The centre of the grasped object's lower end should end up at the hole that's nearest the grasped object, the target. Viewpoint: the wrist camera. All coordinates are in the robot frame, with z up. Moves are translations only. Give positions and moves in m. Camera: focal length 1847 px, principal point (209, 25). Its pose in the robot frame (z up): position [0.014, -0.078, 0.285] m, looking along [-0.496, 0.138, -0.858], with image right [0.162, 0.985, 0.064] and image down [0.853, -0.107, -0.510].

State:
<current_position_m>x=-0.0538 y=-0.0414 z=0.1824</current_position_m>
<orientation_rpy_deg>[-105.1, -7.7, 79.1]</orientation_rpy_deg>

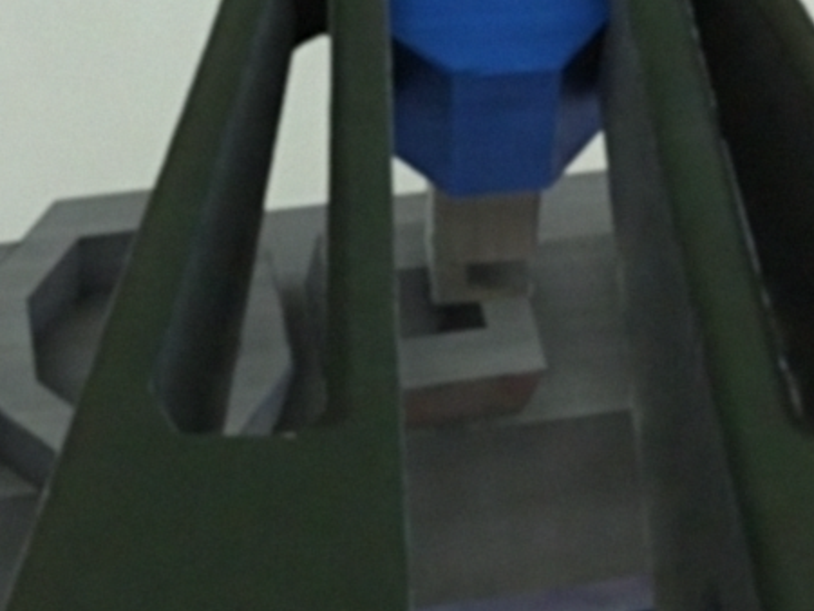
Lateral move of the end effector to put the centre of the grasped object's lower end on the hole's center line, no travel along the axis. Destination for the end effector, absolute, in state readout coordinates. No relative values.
x=-0.0571 y=-0.0421 z=0.1824
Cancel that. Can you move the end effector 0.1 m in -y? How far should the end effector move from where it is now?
x=0.0000 y=-0.1000 z=0.0000
